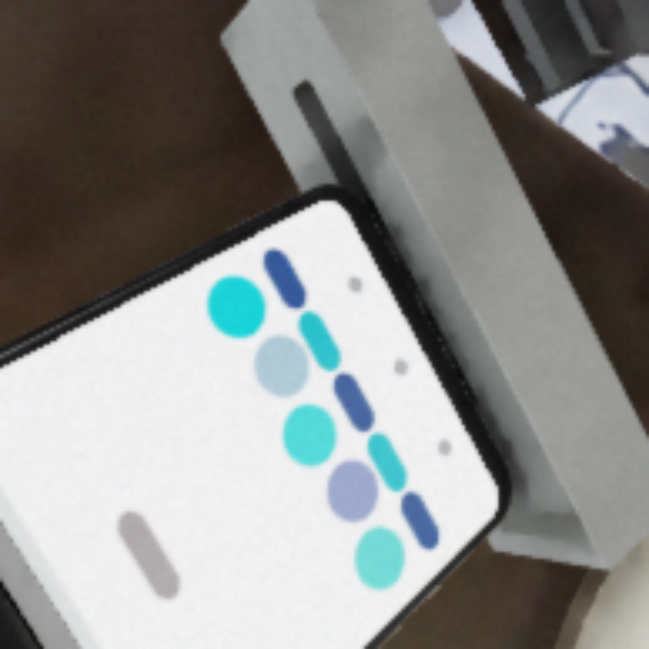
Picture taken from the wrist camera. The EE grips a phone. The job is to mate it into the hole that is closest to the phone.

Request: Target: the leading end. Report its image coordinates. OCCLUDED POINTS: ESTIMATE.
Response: (429, 341)
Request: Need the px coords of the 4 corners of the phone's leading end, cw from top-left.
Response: (339, 198), (360, 187), (518, 481), (493, 483)
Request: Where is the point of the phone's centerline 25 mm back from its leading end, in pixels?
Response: (344, 404)
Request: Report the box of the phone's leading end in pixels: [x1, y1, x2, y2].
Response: [339, 187, 518, 483]
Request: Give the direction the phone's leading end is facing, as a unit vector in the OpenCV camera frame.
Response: [0.62, -0.43, 0.66]
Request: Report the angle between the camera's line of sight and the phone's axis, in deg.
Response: 53
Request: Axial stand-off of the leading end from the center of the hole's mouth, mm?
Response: 3.6 mm
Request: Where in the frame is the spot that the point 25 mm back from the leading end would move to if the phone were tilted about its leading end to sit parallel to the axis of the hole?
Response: (333, 404)
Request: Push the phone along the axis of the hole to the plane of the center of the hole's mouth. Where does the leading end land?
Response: (442, 332)
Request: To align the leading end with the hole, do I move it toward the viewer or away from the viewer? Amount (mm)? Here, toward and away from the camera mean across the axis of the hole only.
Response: 1.9 mm away
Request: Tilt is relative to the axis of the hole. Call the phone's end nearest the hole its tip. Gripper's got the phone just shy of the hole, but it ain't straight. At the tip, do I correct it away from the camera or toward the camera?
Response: Toward
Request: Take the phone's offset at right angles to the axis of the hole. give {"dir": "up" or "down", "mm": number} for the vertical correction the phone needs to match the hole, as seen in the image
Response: {"dir": "up", "mm": 20.2}
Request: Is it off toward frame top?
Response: No
